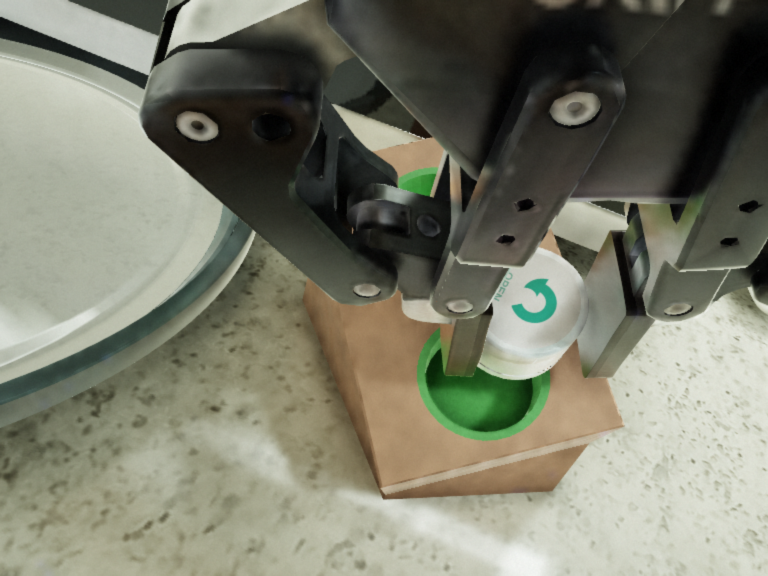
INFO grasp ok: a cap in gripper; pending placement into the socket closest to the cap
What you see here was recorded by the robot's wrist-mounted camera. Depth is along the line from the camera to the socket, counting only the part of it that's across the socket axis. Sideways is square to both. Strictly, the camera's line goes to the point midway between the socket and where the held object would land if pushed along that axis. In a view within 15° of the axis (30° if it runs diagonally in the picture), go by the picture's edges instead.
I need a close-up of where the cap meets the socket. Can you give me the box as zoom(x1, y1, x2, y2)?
zoom(330, 180, 660, 510)
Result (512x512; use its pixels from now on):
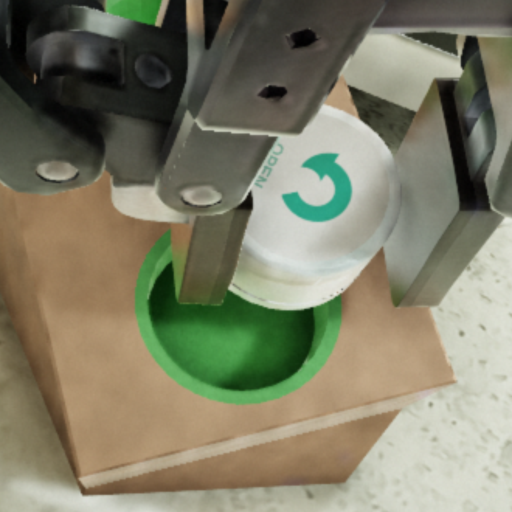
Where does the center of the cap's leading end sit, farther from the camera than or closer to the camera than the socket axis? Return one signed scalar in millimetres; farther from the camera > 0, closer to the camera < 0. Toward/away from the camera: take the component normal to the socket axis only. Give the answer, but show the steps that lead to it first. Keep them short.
Leading end at (282, 227), socket at (237, 302)
Gap along the axis ≈ 6.2 mm
Pushed straight in, it lands at (277, 237)
Its miss has a component of 75.6 px farther from the camera
Scale that way ≈ 5.25 px/mm
Offset = 75.6 / 5.25 = 14.4 mm
=> 14.4
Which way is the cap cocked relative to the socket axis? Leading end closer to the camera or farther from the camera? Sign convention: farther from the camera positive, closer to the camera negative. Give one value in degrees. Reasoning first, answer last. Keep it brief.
Leading end at (282, 227)
20 mm back along its center line: (303, 189)
If it were straight, that would be at (300, 190)
The difference has a component of 1.4 px farther from the camera
At about 5.83 px/mm, that's 1.4 / 5.83 = 0.2 mm
Its tail end leans asin(0.2 / 20) = 1° that way, so its leading end points closer to the camera
=> -1
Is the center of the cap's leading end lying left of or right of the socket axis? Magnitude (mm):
1.2 mm right
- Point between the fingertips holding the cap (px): (299, 251)
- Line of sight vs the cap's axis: 20 degrees
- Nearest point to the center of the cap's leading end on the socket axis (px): (241, 294)
